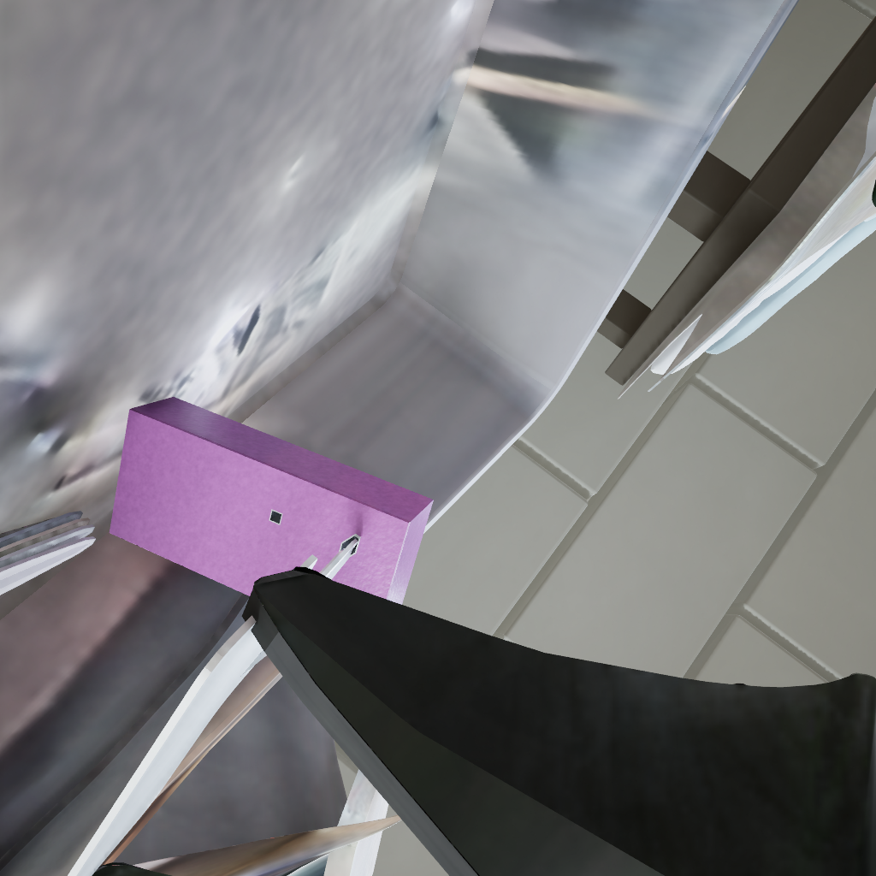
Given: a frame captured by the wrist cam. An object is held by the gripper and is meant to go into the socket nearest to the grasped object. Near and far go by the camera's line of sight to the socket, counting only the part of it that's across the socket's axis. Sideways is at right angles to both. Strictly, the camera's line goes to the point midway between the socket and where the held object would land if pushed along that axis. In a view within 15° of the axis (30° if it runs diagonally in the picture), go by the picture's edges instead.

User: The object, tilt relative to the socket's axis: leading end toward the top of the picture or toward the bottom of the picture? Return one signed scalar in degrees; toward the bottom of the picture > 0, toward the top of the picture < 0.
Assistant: -4
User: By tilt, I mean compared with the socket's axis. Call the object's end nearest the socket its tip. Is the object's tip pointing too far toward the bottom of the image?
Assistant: No
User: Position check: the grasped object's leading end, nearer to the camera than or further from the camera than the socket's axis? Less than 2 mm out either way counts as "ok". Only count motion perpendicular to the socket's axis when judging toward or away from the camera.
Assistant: nearer
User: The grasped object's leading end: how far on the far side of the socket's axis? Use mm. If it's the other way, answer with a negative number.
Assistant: -2.5
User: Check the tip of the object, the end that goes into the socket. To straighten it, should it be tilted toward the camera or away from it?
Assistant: Toward the camera
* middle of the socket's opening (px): (348, 547)
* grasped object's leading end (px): (354, 542)
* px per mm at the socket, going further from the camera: 3.4
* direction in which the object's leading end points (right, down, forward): [0.23, -0.24, 0.94]
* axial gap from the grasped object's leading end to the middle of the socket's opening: 0.4 mm
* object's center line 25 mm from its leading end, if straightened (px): (308, 582)
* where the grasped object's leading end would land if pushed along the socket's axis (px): (355, 542)
